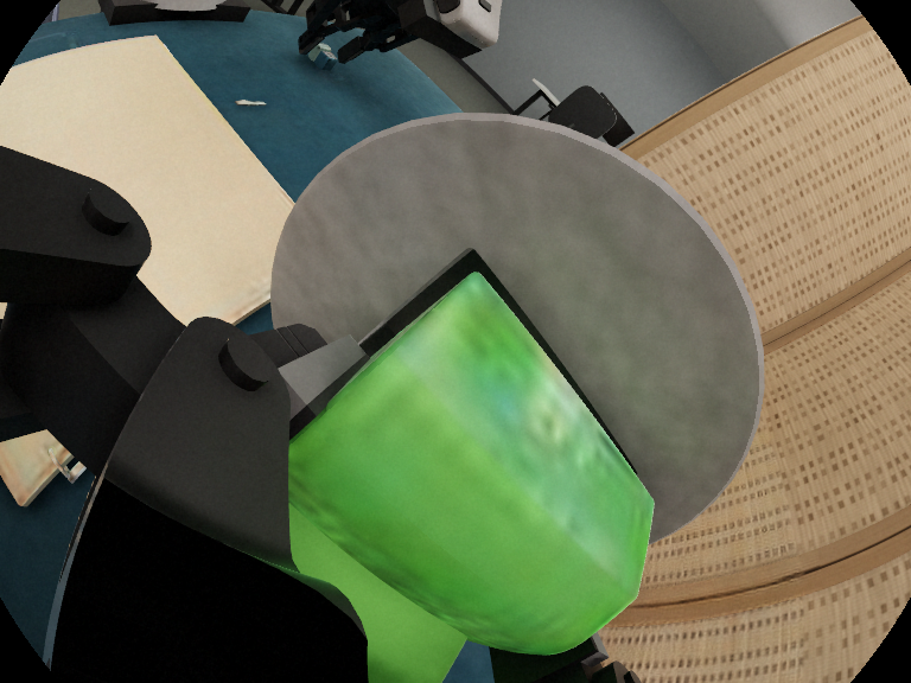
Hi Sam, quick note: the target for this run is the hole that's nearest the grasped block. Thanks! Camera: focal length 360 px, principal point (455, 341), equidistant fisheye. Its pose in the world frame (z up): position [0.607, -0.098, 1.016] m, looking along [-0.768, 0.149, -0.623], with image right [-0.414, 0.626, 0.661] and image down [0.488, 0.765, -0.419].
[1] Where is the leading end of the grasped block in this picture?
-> (477, 444)
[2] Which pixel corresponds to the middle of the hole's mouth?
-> (466, 422)
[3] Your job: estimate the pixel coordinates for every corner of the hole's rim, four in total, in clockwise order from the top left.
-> (327, 370), (471, 245), (639, 475), (462, 513)
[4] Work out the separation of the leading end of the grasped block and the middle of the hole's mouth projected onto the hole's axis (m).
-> 0.0050
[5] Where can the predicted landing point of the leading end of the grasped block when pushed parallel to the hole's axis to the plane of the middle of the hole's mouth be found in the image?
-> (485, 430)
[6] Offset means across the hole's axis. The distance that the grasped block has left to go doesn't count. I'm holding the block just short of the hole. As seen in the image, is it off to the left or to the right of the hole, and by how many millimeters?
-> To the right, 5.1 mm
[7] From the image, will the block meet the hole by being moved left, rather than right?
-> Yes
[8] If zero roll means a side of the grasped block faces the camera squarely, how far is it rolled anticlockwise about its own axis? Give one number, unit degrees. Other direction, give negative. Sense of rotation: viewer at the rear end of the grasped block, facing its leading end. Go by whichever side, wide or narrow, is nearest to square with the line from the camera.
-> -28
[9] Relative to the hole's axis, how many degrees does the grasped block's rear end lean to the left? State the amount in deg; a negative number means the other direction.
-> 1
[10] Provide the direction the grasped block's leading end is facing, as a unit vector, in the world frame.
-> [-1.00, -0.01, 0.06]
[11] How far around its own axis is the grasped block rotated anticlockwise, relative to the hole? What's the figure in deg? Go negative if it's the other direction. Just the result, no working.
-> 1
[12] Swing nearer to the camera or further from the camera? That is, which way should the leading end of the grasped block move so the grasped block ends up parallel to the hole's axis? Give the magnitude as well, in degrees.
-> 3° further
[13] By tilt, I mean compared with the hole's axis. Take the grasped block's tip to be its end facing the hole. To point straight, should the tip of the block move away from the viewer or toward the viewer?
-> away
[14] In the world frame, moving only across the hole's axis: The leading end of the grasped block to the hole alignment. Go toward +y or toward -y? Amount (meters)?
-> 0.0040 m -y
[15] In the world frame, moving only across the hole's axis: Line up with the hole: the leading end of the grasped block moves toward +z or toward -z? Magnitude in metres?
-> 0.0033 m -z
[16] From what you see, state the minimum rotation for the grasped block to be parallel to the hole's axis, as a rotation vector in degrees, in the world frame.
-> [0, -3, -1]
